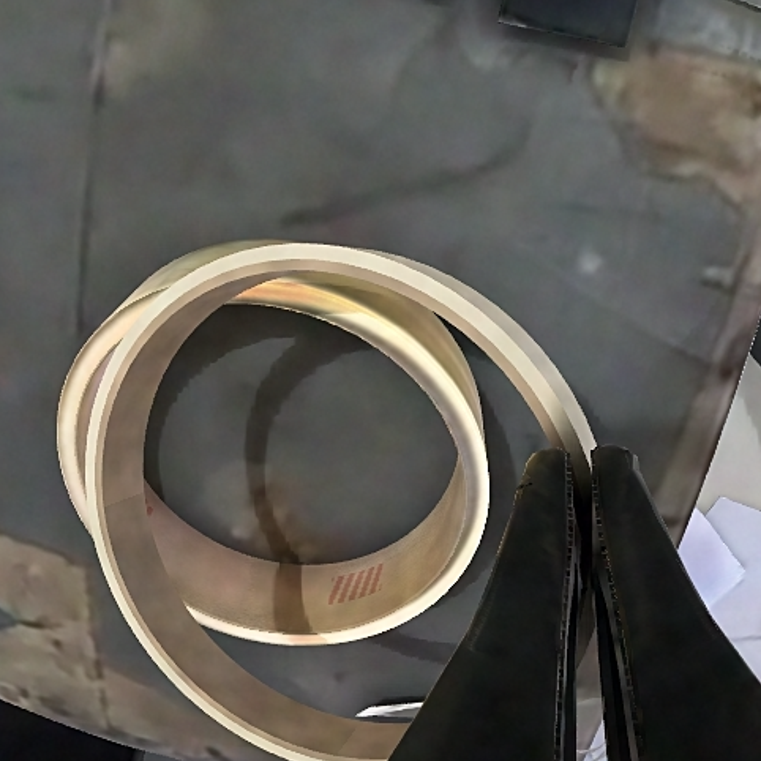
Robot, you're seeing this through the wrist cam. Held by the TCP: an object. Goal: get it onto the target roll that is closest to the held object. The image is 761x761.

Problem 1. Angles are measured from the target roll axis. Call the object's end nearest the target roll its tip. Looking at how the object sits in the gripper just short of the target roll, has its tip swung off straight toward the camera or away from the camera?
Its tip has swung 14° away from the camera.

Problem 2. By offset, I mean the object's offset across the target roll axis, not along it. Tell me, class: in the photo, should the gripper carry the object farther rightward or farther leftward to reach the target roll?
It should carry it farther leftward.

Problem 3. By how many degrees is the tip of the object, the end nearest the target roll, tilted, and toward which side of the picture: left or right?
21° to the right

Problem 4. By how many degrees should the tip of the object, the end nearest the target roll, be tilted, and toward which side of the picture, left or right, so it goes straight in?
21° to the left

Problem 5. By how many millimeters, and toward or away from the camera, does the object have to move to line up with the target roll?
19.1 mm away from the camera.

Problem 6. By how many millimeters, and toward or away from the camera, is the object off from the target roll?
19.1 mm toward the camera.

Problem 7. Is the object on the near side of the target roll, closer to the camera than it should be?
Yes
